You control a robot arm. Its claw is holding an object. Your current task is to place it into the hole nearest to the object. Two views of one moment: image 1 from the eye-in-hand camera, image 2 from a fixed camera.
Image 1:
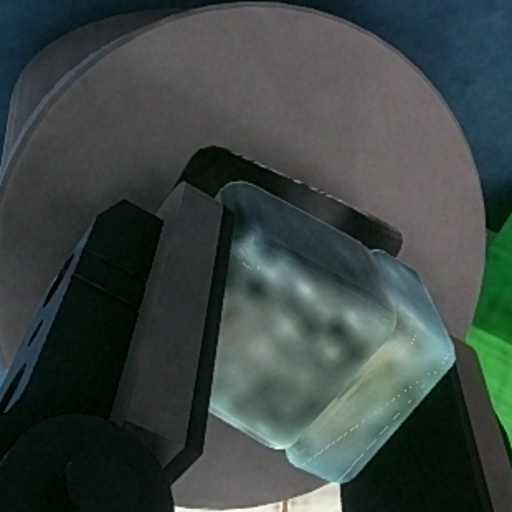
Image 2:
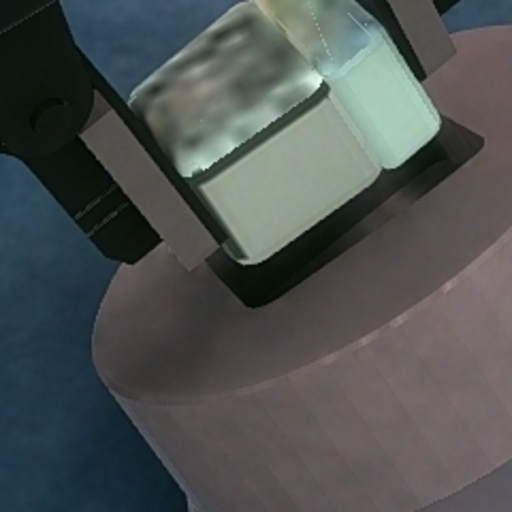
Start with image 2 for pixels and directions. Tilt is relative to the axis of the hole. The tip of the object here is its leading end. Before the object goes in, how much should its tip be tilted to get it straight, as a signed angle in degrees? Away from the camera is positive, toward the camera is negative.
-18°
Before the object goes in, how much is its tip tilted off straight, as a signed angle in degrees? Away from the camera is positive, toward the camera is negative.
+18°
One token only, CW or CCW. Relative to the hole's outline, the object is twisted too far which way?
CW
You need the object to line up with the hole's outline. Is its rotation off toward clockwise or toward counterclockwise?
It's off toward clockwise.
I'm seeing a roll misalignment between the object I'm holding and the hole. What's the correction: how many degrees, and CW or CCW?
3° CCW
